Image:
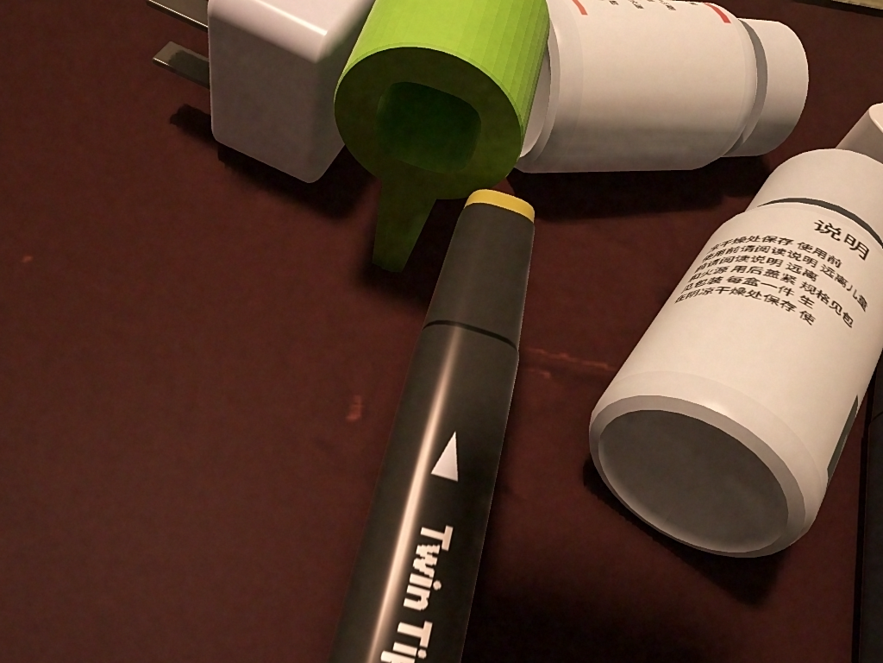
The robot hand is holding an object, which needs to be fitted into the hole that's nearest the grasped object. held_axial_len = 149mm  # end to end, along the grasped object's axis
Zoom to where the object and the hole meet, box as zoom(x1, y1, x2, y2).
zoom(200, 0, 730, 530)
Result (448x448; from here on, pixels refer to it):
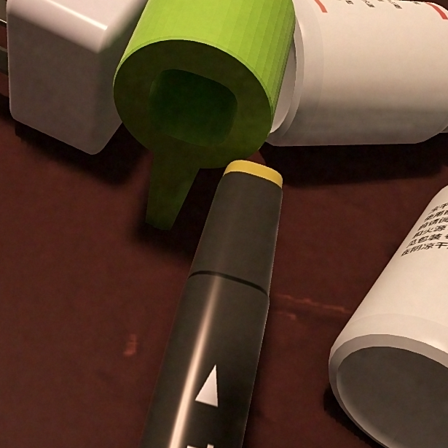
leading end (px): (252, 179)
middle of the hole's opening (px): (191, 109)
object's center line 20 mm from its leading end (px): (231, 270)
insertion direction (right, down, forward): [0.22, -0.80, 0.56]
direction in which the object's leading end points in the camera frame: [0.22, -0.85, 0.47]
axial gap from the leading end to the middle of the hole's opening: 2.9 mm
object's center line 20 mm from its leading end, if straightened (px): (231, 263)
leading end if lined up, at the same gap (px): (187, 120)
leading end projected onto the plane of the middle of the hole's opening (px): (255, 168)

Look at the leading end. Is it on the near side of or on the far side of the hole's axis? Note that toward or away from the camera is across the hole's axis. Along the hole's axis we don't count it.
far side

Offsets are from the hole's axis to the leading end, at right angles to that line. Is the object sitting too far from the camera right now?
Yes

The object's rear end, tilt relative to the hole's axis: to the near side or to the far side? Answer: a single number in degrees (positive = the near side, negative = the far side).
-6
